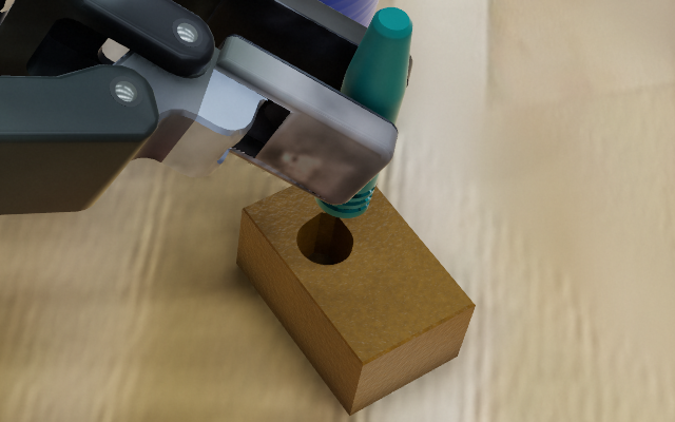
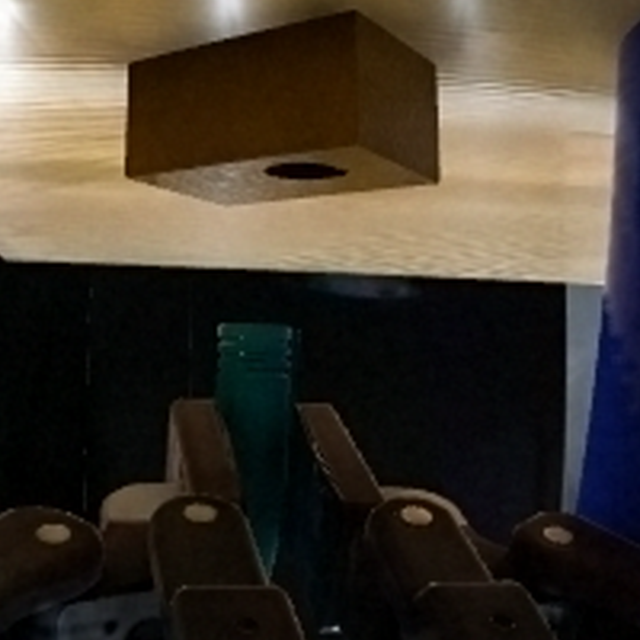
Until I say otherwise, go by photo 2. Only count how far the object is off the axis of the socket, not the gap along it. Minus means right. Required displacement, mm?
-7 mm
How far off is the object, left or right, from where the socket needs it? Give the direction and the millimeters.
7 mm left
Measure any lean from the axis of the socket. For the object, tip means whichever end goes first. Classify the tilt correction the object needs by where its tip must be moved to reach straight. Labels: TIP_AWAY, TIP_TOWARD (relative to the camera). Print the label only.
TIP_AWAY
